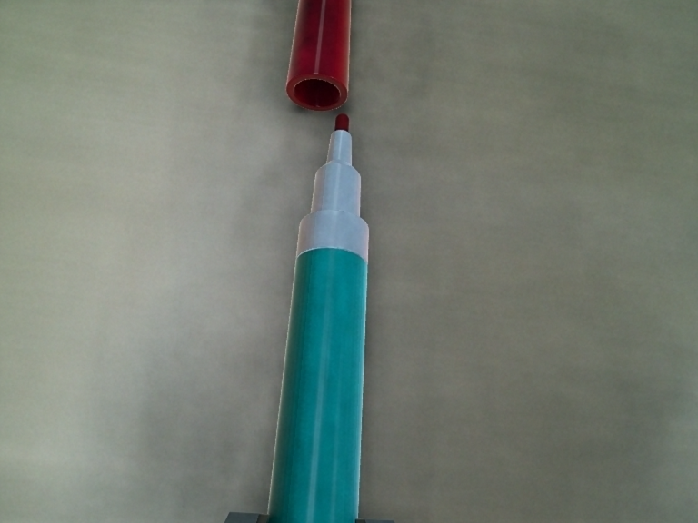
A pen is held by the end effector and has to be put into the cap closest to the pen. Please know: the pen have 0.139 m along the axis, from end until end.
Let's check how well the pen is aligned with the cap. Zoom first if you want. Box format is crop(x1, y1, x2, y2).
crop(240, 60, 460, 280)
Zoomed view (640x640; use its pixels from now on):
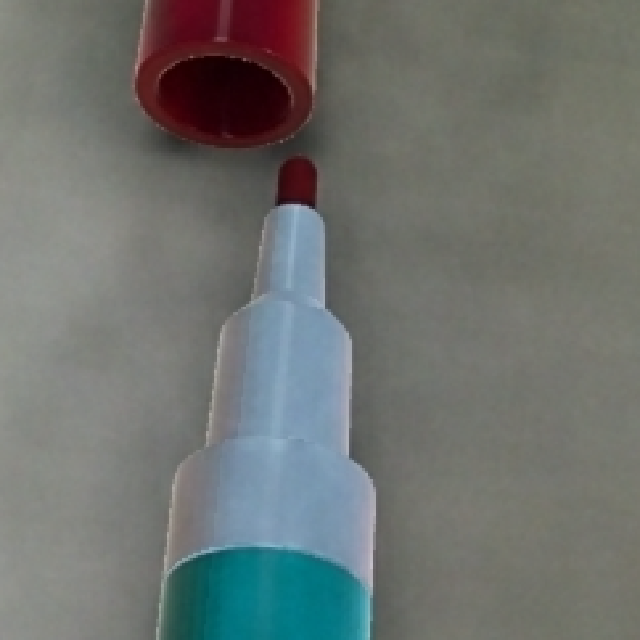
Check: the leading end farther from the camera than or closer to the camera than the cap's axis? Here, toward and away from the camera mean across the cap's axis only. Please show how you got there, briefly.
Leading end at [299, 162], cap at [224, 99]
Gap along the axis ≈ 7.8 mm
Pushed straight in, it lands at [304, 87]
Its miss has a component of 20.4 px closer to the camera
Scale that way ≈ 6.5 px/mm
Offset = 20.4 / 6.5 = 3.1 mm
Answer: Closer
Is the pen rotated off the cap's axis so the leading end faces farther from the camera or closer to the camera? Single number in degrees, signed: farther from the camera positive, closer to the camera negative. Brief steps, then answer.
If it were straight, the pen would be seen about 58° from end-on
It's seen about 47° from end-on
Its tail end leans 58 - 47 = 11° closer to the camera, so its leading end points farther from the camera
Answer: 11
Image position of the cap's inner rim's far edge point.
[222, 137]
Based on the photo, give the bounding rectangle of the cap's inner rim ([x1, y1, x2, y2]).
[158, 57, 289, 138]
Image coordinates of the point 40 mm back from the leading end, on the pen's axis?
[269, 553]
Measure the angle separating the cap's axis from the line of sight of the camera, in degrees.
56°
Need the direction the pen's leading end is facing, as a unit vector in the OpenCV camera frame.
[0.05, -0.89, 0.46]
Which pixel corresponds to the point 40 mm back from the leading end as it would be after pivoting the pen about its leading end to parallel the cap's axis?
[267, 590]
